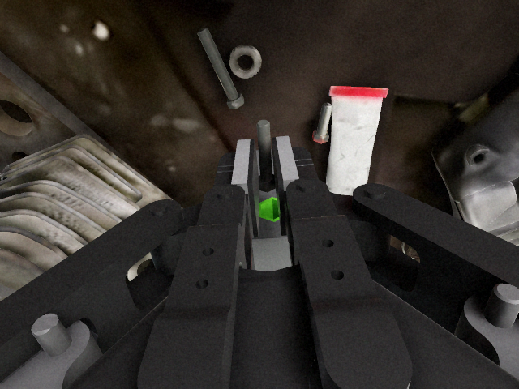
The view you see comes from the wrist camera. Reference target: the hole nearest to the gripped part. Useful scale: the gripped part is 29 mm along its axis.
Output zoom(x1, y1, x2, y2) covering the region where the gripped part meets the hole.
zoom(200, 80, 360, 240)
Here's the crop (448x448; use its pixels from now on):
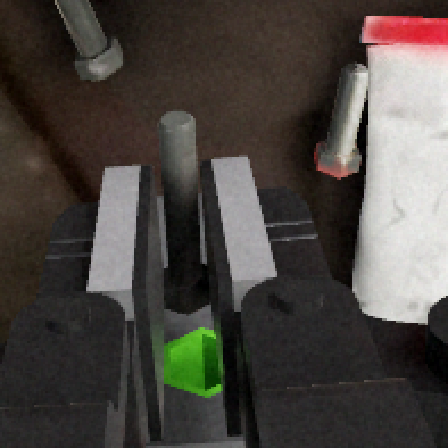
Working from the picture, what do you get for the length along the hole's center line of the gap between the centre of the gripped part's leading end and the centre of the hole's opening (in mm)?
18
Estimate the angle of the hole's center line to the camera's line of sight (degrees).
44
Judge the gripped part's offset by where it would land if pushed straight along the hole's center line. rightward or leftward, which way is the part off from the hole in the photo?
leftward
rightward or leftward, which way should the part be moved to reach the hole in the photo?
rightward
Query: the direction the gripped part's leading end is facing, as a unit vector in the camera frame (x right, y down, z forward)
[0.07, 0.79, 0.61]
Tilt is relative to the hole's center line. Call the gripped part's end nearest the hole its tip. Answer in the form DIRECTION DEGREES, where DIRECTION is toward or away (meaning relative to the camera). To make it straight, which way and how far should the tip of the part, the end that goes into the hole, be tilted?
away 6
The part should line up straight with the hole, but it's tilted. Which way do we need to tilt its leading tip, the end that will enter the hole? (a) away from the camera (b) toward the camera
a
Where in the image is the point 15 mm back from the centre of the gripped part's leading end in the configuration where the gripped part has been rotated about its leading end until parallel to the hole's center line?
(182, 220)
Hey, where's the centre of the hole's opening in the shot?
(204, 361)
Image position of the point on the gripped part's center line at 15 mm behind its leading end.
(180, 214)
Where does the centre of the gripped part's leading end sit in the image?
(187, 299)
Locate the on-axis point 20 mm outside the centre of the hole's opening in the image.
(200, 270)
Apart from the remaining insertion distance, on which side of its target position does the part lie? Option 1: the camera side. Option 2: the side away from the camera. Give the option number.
1
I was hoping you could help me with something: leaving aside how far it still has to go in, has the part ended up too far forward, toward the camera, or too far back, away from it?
forward
